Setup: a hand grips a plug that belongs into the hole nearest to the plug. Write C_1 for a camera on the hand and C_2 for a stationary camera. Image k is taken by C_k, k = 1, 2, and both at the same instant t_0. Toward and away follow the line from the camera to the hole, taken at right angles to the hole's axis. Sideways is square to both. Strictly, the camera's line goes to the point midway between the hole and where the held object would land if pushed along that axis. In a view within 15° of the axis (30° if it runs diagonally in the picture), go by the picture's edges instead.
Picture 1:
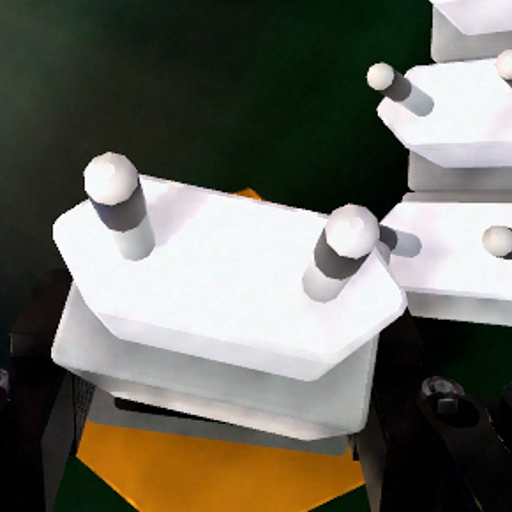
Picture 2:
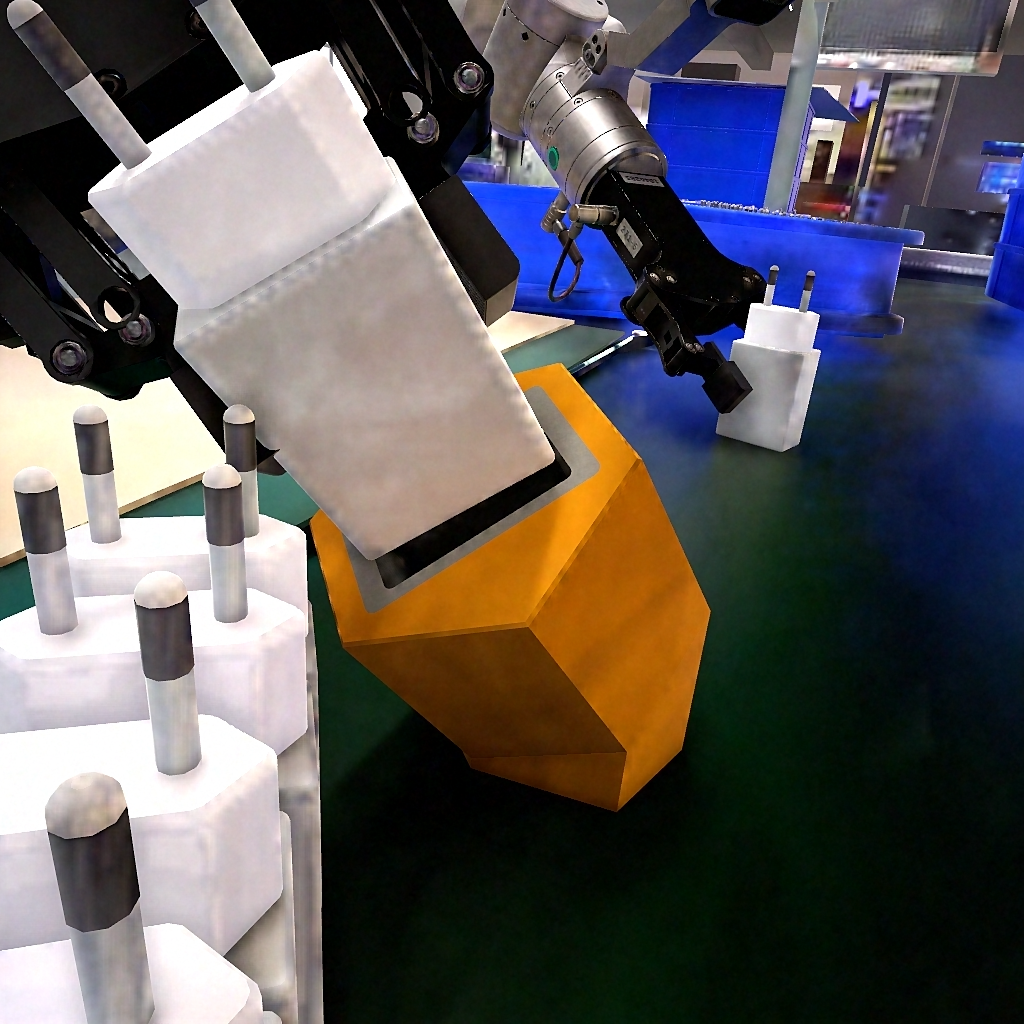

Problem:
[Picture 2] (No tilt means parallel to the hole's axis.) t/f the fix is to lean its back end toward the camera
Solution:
true
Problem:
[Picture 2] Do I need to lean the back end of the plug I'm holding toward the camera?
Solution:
Yes.
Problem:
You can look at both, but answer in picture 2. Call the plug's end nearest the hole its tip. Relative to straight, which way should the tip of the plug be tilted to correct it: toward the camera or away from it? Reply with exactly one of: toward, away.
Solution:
away
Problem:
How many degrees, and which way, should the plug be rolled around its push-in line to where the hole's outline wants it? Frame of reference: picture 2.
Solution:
5° counterclockwise.
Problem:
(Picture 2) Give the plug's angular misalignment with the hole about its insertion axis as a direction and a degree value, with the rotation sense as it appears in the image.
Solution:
clockwise 5 deg
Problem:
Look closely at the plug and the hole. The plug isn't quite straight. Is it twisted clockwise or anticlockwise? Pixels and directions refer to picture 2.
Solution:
clockwise
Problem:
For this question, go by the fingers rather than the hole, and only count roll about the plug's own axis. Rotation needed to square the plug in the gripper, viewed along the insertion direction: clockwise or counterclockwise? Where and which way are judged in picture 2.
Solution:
Counterclockwise
